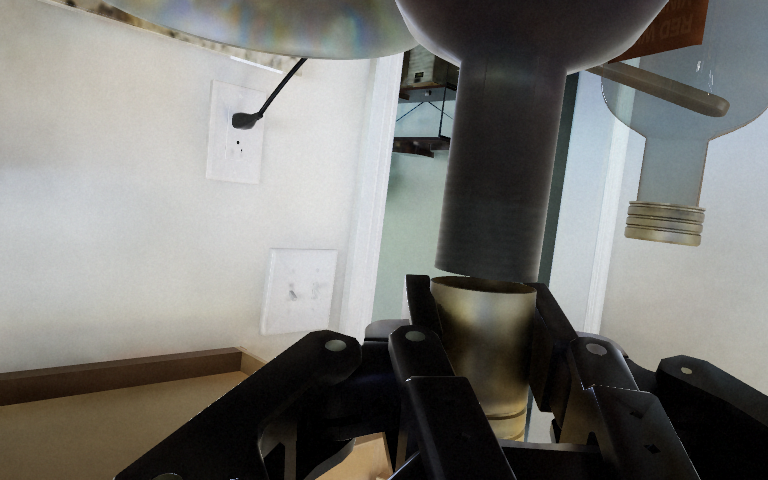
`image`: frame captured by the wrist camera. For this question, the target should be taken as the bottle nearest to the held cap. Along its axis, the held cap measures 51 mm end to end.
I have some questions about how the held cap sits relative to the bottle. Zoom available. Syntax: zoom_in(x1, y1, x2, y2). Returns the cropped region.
zoom_in(400, 250, 570, 420)
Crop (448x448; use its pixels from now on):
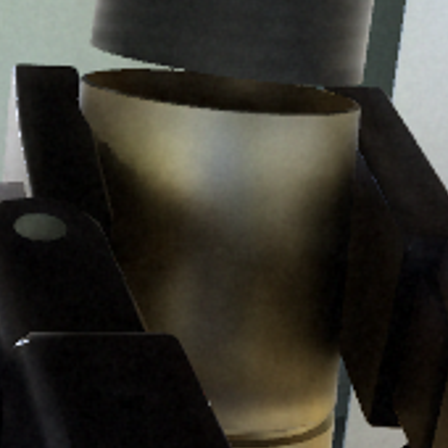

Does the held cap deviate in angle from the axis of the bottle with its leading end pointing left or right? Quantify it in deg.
left, 2.3°

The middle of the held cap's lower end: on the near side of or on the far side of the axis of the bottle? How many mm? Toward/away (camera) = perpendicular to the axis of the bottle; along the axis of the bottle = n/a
Unclear from this view: somewhere between 3.0 mm to the near side and 9.0 mm to the far side. I'd look again from closer, or from another side.

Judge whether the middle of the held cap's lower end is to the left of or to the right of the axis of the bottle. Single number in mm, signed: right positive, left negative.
-0.2

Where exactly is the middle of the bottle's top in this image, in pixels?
[224, 60]

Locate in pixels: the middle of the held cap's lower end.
[218, 88]

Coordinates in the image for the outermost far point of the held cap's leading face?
[220, 72]

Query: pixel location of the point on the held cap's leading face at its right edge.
[360, 103]

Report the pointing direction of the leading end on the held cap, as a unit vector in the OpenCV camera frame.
[0.08, -0.99, -0.06]

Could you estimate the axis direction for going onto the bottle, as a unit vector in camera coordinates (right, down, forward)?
[0.12, -0.99, -0.07]

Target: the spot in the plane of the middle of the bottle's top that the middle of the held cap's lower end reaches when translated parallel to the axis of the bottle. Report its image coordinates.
[222, 58]
